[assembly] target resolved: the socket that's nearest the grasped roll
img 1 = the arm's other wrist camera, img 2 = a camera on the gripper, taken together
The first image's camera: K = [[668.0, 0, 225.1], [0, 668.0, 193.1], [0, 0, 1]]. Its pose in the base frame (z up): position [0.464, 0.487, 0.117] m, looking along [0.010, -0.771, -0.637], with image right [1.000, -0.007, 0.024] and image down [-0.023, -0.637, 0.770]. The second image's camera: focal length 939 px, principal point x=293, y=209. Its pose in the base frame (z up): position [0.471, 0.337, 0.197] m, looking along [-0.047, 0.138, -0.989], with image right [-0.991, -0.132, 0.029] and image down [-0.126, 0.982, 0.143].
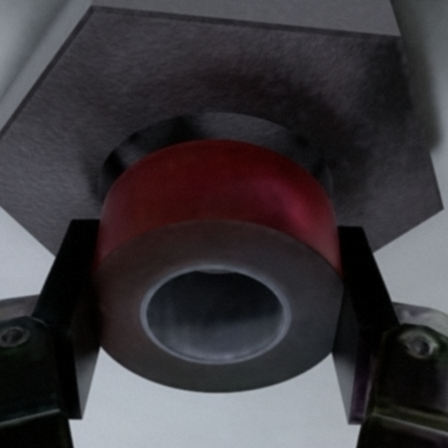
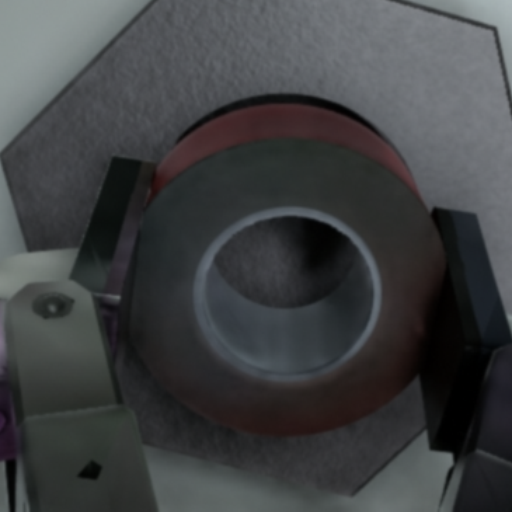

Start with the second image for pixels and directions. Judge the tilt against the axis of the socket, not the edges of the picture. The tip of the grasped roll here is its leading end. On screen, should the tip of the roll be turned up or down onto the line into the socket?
down

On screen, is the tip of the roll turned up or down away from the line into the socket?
up

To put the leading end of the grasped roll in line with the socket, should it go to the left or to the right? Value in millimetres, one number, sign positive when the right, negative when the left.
0.4
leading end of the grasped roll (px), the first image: x=218, y=231
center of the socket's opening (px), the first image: x=216, y=195
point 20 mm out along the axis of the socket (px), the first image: x=217, y=267
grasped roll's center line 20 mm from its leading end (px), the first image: x=217, y=299
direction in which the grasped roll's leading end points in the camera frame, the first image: [0.01, -0.64, 0.77]
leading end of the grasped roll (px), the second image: x=282, y=241
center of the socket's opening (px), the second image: x=283, y=233
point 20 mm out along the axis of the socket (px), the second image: x=285, y=252
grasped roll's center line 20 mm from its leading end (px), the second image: x=285, y=286
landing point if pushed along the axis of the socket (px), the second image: x=281, y=232
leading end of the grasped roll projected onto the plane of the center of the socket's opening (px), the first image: x=218, y=195
